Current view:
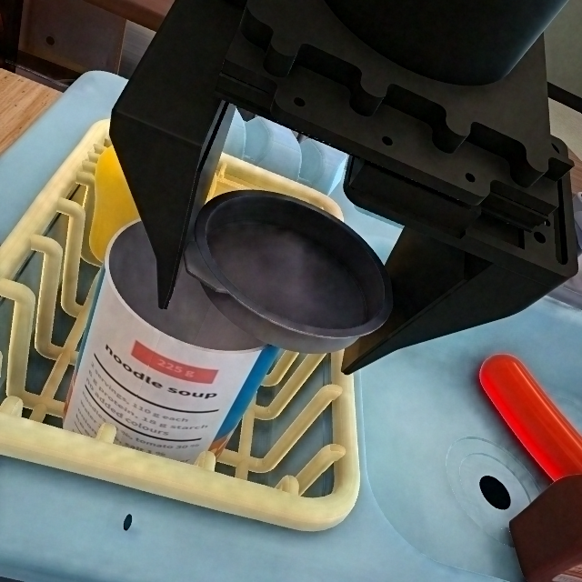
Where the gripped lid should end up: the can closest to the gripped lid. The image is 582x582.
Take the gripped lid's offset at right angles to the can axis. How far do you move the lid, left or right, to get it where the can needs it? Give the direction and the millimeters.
22.7 mm left
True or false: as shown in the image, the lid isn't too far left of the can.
True
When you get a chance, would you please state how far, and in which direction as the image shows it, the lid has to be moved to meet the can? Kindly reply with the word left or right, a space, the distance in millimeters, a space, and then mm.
left 22.7 mm
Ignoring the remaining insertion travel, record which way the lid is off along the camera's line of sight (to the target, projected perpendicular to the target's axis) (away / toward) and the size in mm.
Away, 8.6 mm
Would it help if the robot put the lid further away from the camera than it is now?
No
